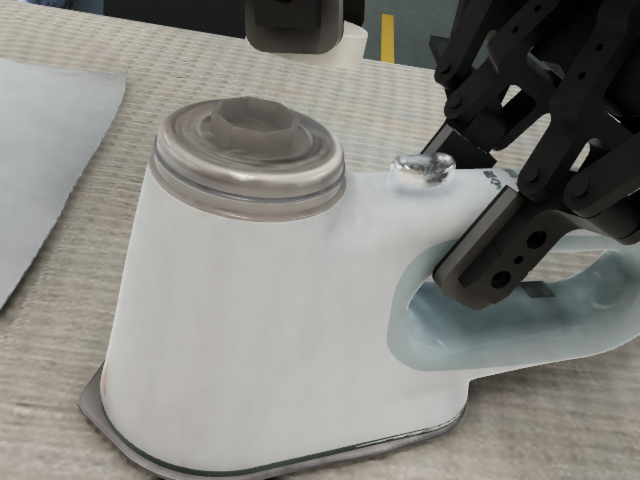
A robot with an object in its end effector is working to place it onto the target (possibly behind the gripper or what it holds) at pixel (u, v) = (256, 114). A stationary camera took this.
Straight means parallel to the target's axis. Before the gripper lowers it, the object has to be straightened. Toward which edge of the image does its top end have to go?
Left
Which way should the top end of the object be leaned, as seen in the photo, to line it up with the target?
Left
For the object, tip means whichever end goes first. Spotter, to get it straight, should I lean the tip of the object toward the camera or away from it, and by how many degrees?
Away from the camera, 9°
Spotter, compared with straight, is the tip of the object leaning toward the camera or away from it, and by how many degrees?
Toward the camera, 9°
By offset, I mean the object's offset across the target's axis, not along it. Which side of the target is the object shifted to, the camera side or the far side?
The camera side, 6.9 mm.
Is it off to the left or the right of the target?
right
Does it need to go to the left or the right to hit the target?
left
